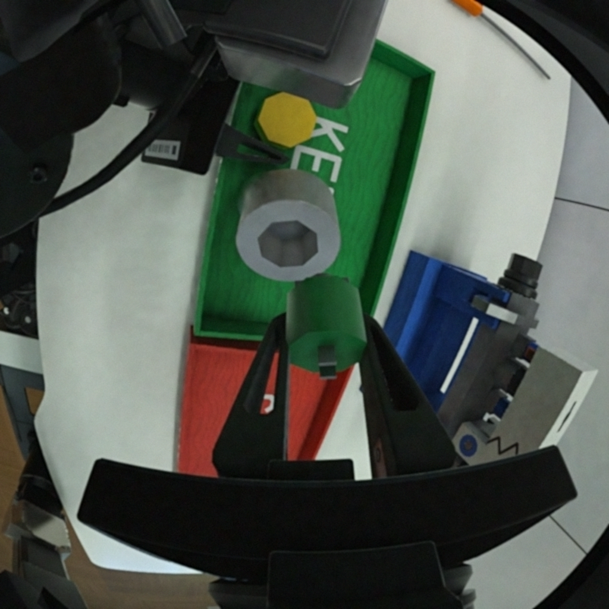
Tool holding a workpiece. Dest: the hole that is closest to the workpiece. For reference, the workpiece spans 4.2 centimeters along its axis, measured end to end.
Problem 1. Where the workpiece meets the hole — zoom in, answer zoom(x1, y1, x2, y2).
zoom(180, 150, 440, 410)
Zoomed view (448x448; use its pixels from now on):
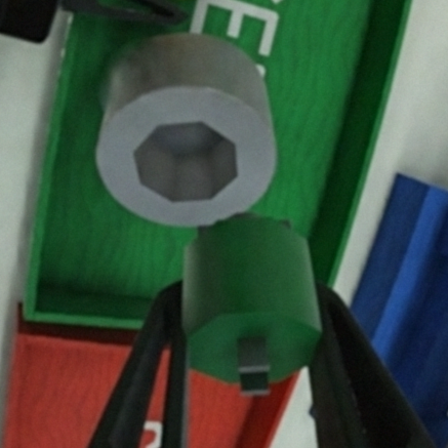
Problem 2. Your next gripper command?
Move the workpiece 15.6 mm left and 5.7 mm farther from the camera. Then push it straight in.
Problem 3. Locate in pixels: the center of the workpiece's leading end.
[244, 229]
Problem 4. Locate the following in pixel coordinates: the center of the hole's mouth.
[186, 164]
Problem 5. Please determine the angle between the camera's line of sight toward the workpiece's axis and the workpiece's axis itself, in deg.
45.8 degrees
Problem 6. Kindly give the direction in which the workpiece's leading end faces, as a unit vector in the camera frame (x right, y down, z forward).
[-0.01, -0.76, 0.65]
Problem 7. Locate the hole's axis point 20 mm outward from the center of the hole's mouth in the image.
[184, 210]
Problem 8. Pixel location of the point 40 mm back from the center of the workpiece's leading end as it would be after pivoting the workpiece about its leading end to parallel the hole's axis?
[253, 372]
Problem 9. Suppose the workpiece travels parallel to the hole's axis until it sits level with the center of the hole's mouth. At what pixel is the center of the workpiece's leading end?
[238, 148]
